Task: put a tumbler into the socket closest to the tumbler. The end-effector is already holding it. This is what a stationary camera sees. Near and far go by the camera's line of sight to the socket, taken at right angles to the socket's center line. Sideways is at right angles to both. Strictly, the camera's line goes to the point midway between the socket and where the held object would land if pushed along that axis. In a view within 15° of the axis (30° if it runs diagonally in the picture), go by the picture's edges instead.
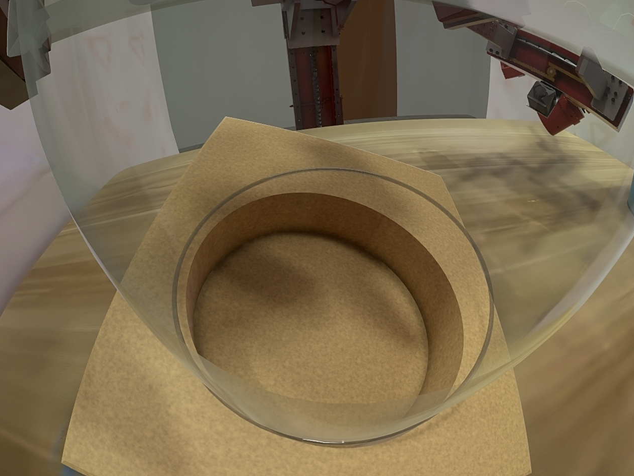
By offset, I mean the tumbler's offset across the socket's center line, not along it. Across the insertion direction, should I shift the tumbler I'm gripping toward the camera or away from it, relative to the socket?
I should shift it away from the camera.

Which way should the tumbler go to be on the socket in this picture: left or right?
right

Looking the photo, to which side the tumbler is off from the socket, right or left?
Left

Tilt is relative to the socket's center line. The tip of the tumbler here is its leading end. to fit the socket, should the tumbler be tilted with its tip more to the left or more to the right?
left

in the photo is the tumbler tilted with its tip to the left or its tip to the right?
right

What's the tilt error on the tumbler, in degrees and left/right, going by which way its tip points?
12° right

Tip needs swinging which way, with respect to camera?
Toward the camera.

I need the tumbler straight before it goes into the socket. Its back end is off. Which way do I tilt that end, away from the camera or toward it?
Away from the camera.
